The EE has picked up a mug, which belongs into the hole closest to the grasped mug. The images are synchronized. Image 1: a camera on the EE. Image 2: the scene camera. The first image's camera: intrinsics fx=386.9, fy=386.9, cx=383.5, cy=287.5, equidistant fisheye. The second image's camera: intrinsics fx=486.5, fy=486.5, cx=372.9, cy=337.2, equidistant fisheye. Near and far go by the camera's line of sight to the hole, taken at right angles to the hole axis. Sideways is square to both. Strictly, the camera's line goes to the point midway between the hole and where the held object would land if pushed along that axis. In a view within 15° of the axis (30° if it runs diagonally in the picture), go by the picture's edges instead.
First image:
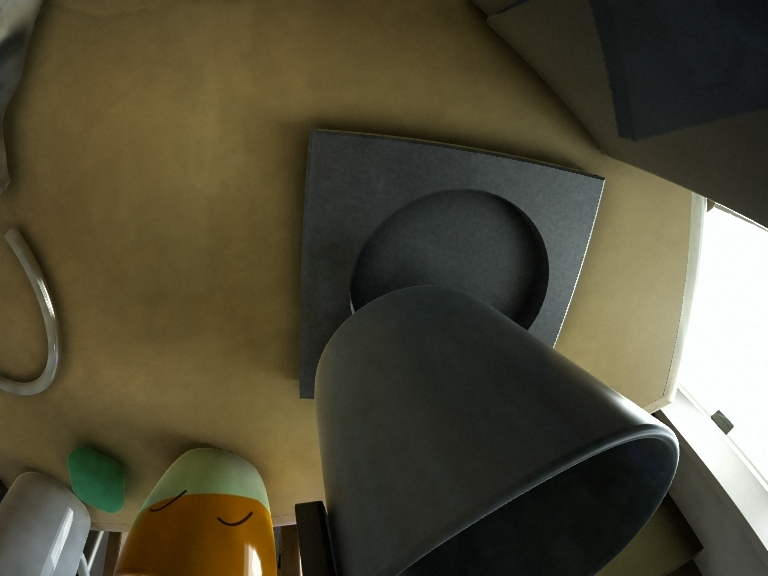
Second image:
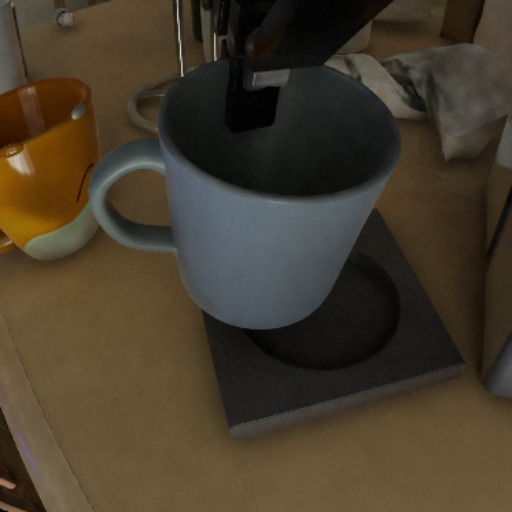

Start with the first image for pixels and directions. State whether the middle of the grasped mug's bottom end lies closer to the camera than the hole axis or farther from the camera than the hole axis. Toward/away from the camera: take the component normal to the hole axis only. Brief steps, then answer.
The first image: leading end at (415, 378), hole at (455, 292)
The second image: leading end at (257, 260), hole at (319, 299)
Let g be the gap along the axis, d the offset away from the first image's camera, and s the offset to the right in the first image
s ≈ -27.5 mm
In the first image it looks 21.0 mm out along the axis: 0.52 g + 0.84 d + 0.14 s = 21.0
In the second image it looks 16.6 mm out along the axis: 0.64 g - 0.59 d - 0.49 s = 16.6
Solving: g = 20.5 mm, d = 16.9 mm
Answer: Farther
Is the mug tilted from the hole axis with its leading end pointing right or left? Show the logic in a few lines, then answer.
Leading end at (415, 378)
50 mm back along its center line: (470, 468)
If it were straight, that would be at (443, 482)
The difference has a component of 30.8 px right
At about 3.43 px/mm, that's 30.8 / 3.43 = 9.0 mm
Its back end leans asin(9.0 / 50) = 10° that way, so its leading end points left
Answer: Left
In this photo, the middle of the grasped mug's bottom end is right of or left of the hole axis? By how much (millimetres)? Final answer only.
Left, 27.5 mm
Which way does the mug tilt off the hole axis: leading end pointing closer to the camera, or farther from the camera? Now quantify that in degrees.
Farther, 1°
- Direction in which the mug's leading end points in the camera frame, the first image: [-0.26, -0.35, 0.90]
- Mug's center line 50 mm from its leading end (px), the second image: (269, 187)
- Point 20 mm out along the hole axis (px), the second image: (321, 272)
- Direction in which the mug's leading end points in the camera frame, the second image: [-0.28, 0.47, 0.84]
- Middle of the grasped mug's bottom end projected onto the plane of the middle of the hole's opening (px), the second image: (259, 287)
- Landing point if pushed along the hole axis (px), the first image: (407, 348)
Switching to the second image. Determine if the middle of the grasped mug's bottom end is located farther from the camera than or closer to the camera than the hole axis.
Farther
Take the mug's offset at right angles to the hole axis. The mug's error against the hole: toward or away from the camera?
Away
